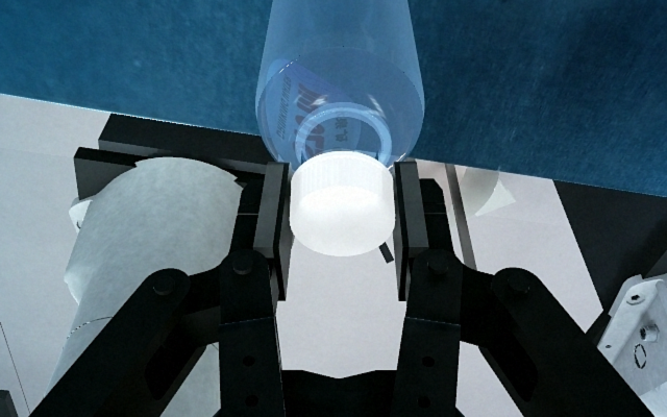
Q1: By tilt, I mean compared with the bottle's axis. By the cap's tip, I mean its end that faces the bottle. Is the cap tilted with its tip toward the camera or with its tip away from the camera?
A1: It's tilted 5° with its tip toward the camera.

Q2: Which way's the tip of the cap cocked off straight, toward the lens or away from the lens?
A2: Toward

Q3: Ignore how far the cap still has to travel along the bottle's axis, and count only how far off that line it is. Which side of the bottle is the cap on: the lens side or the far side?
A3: the far side

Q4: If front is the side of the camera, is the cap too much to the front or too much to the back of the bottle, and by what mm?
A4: Too much to the back, 2 mm.

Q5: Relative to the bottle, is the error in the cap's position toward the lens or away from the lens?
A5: Away from the lens
